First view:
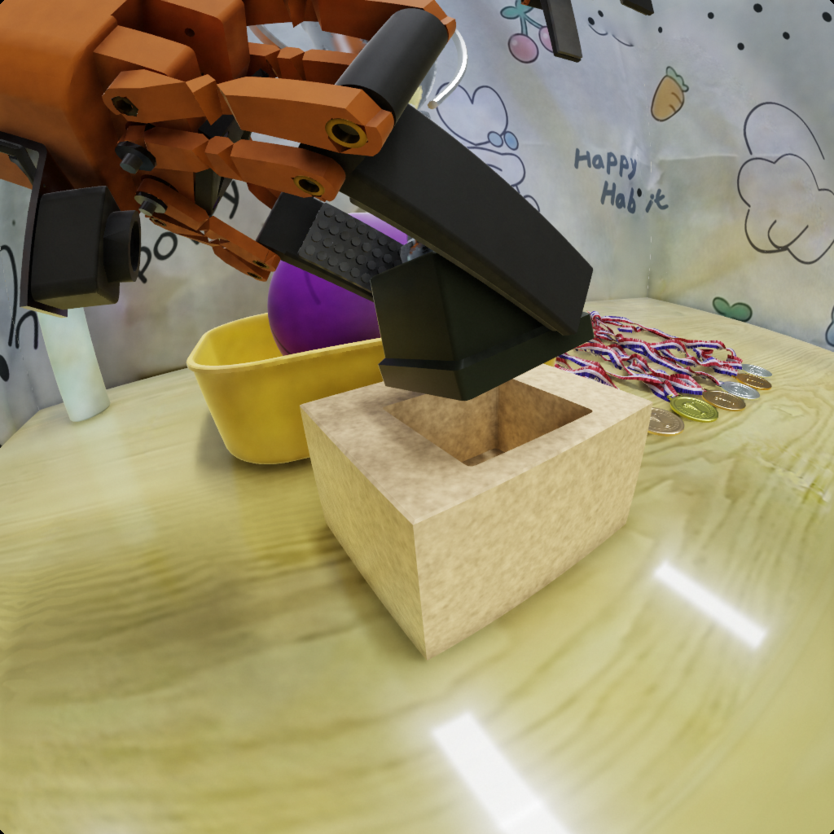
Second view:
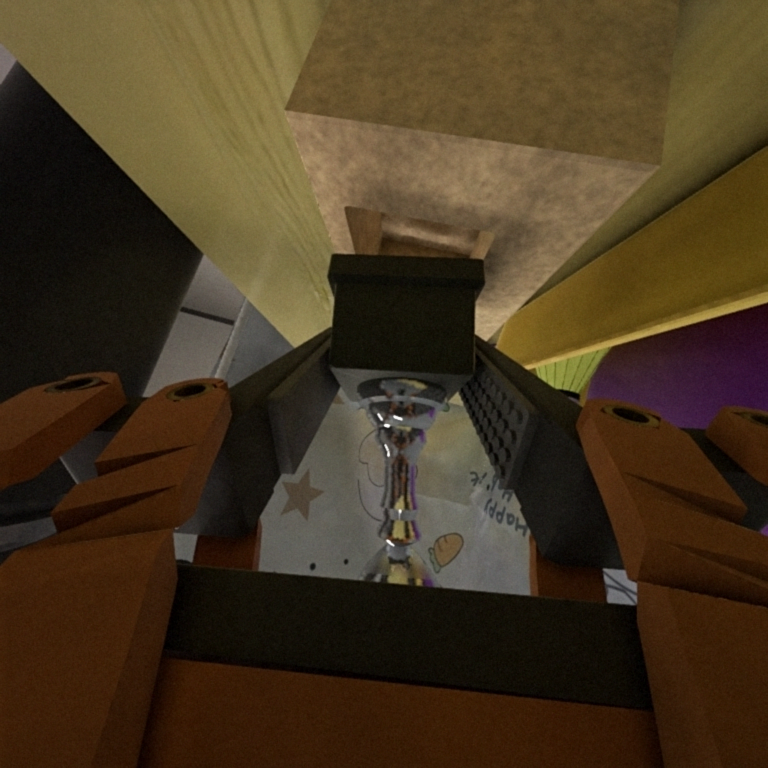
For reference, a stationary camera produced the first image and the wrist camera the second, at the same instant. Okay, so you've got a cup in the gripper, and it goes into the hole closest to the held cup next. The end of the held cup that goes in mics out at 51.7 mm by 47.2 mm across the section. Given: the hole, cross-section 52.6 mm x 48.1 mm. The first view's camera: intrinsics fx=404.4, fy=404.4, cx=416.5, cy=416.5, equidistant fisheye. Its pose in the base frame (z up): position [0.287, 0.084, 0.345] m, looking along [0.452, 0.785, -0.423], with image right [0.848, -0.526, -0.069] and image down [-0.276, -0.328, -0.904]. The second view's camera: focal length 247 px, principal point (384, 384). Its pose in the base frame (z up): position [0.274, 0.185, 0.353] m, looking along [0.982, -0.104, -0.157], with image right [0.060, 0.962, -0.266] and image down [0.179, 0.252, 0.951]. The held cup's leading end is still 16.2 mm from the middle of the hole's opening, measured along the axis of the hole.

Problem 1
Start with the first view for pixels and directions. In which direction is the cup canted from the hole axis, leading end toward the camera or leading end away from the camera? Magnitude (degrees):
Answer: Toward, 4°
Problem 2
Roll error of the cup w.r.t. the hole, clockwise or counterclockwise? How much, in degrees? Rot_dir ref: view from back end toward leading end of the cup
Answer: Clockwise, 1°
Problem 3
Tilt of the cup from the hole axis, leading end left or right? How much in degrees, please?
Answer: Right, 14°
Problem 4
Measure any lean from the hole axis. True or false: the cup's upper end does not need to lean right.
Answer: false
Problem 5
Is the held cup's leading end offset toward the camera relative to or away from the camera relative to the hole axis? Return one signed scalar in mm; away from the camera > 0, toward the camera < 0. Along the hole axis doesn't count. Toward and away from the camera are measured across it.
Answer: -0.1
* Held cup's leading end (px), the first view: (486, 361)
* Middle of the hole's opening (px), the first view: (487, 409)
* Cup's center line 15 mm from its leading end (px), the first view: (474, 314)
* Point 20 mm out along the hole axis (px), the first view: (486, 349)
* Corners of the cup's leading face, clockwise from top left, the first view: (383, 385), (498, 337), (596, 336), (466, 401)
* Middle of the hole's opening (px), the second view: (412, 272)
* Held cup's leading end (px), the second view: (402, 307)
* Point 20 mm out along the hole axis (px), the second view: (400, 316)
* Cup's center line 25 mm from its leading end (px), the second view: (399, 365)
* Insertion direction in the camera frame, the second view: [0.27, -0.95, 0.16]
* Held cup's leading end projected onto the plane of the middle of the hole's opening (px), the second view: (412, 272)
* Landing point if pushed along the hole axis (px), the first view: (487, 409)
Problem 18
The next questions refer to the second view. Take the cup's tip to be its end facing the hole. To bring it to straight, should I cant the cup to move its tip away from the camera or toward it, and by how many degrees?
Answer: Tip toward the camera, 9°
